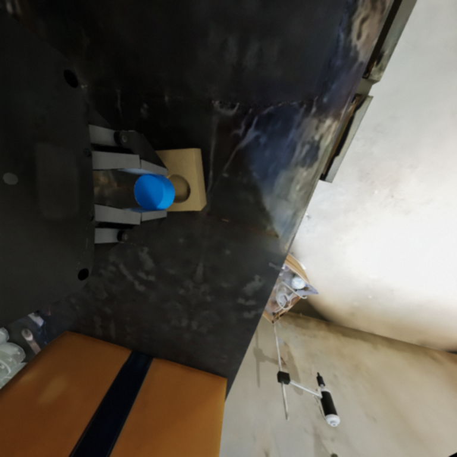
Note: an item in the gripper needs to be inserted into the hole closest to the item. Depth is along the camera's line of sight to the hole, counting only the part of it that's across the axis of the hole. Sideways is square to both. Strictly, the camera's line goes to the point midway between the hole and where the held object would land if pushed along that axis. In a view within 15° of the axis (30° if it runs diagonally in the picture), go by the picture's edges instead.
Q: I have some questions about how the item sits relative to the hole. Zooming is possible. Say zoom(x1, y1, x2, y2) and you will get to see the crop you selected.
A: zoom(110, 130, 210, 230)
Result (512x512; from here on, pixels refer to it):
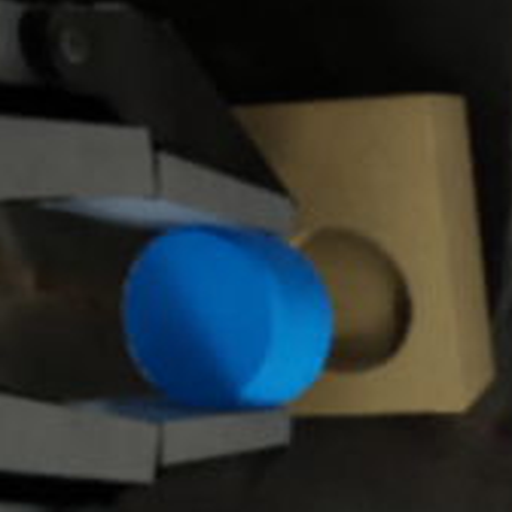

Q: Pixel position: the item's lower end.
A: (254,321)

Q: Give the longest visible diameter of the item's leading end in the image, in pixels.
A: 174 px

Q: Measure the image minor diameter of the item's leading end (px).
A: 150 px

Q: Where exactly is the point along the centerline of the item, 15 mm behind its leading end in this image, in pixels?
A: (198,318)

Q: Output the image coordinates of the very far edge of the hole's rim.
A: (278,330)

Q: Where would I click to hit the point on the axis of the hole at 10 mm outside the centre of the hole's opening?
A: (321,311)

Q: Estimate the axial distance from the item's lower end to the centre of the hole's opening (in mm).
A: 38 mm

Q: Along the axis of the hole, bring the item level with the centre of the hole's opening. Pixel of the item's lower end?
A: (337,284)

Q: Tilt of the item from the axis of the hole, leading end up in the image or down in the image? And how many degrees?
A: Down, 15 degrees

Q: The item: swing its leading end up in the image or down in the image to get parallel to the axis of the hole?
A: Up

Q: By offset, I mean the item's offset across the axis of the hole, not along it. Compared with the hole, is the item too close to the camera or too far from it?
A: Too close

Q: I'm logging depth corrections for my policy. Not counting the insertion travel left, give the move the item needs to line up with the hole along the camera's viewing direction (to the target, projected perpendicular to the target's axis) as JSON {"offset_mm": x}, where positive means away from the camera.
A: {"offset_mm": 1}

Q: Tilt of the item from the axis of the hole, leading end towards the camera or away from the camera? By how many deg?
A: Towards, 1 degree
